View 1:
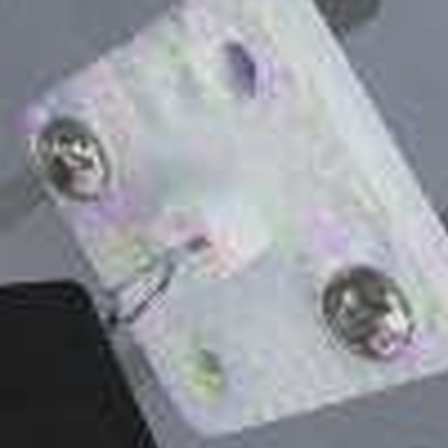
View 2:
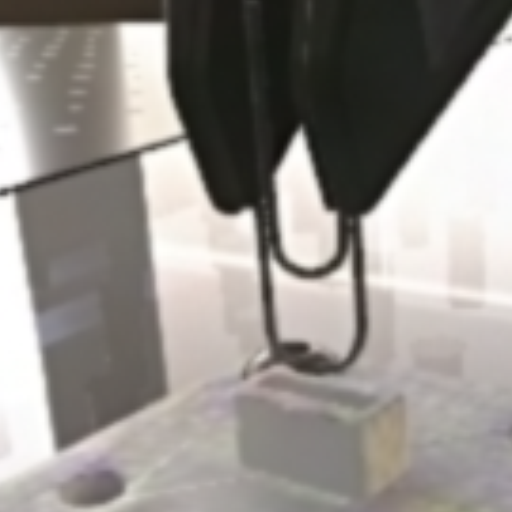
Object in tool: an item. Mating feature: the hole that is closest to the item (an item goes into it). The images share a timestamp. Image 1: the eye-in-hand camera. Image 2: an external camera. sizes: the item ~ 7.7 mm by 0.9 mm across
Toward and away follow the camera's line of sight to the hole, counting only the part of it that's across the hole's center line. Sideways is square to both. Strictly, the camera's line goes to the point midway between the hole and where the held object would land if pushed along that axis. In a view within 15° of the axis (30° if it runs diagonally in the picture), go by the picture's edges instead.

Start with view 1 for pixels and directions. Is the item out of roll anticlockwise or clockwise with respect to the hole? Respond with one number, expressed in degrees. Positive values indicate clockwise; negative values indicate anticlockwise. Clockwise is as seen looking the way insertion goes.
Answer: -30.5

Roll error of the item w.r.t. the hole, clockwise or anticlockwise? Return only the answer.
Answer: anticlockwise

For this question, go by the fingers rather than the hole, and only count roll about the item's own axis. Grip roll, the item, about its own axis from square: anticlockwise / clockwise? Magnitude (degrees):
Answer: anticlockwise, 16.5 deg

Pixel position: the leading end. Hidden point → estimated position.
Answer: [174, 268]

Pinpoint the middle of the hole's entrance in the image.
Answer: [176, 258]

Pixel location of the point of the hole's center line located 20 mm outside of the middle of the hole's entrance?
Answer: [24, 364]

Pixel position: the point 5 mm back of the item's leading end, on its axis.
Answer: [139, 293]

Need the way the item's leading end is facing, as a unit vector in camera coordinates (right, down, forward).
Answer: [0.61, -0.37, 0.70]

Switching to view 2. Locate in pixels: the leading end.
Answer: [319, 376]

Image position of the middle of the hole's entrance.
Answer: [315, 391]

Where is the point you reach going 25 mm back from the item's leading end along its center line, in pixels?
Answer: [293, 39]

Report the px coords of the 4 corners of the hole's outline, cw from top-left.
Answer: [255, 383], [273, 373], [379, 398], [361, 409]

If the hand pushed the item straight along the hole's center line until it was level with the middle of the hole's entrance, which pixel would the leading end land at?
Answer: [320, 387]

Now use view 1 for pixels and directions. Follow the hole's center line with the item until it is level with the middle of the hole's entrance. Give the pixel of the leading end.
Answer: [180, 264]
